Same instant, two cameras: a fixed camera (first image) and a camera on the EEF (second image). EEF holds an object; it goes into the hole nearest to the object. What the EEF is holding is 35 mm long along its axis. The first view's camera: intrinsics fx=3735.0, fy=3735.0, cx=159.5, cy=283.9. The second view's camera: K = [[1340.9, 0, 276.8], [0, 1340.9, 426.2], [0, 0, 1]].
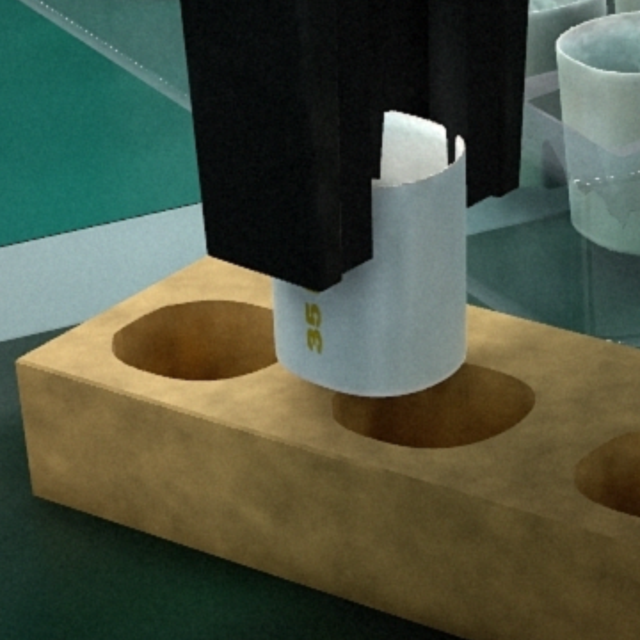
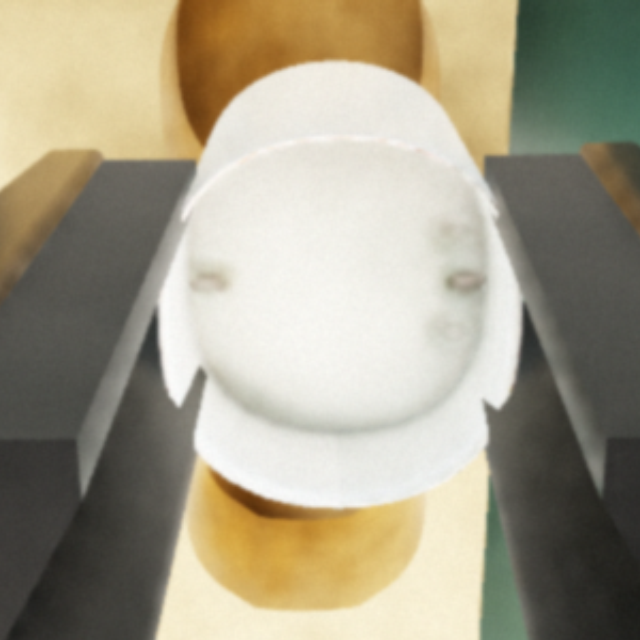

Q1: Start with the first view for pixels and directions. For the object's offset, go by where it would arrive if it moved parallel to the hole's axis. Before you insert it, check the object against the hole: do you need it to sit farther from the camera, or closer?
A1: Closer
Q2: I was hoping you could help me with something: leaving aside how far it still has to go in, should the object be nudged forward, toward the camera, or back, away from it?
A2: forward
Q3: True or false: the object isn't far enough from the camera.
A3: False
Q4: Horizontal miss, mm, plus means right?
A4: -9 mm
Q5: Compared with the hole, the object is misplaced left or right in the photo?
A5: Left
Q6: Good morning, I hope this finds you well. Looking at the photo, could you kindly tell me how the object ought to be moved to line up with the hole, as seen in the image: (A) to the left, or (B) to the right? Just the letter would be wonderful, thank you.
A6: B
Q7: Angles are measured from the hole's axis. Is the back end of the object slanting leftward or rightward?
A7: It slants rightward.
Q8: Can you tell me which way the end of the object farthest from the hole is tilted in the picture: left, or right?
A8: Right
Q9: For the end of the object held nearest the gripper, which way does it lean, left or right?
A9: right
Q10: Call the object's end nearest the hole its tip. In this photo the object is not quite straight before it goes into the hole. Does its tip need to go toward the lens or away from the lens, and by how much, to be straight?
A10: Toward the lens, 2°
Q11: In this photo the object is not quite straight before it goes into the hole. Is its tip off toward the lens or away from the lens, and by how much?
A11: Away from the lens, 2°
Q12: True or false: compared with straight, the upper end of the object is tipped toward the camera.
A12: True
